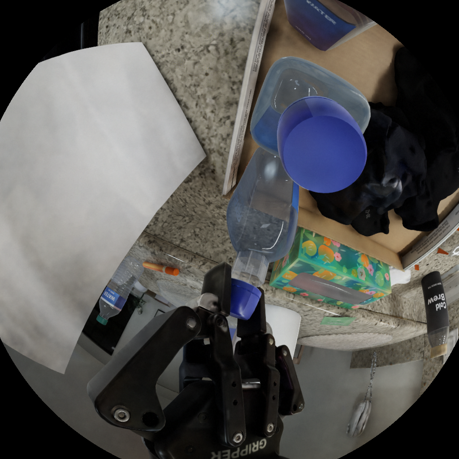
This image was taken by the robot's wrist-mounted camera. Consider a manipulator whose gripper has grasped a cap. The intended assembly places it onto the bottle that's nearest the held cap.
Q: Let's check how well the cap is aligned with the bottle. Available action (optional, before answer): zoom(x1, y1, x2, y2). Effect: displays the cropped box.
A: zoom(180, 250, 280, 350)
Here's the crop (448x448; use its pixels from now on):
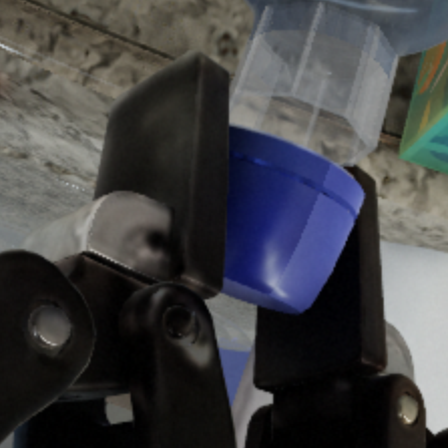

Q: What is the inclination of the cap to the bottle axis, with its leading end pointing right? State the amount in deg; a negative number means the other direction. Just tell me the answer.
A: +2.1

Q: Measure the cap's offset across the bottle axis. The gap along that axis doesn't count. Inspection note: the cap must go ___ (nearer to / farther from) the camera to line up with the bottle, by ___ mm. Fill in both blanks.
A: Nearer to, 1.5 mm

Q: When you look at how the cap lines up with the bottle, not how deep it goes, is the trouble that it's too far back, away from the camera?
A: Yes

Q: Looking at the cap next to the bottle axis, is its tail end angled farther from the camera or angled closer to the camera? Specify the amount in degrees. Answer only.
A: 6.5° farther

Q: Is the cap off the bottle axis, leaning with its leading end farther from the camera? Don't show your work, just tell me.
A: no
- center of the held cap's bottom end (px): [271, 161]
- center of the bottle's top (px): [296, 131]
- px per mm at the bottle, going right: 6.2
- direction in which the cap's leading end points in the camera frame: [0.37, -0.78, 0.52]
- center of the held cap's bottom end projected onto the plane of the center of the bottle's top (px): [282, 130]
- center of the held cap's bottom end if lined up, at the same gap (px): [286, 162]
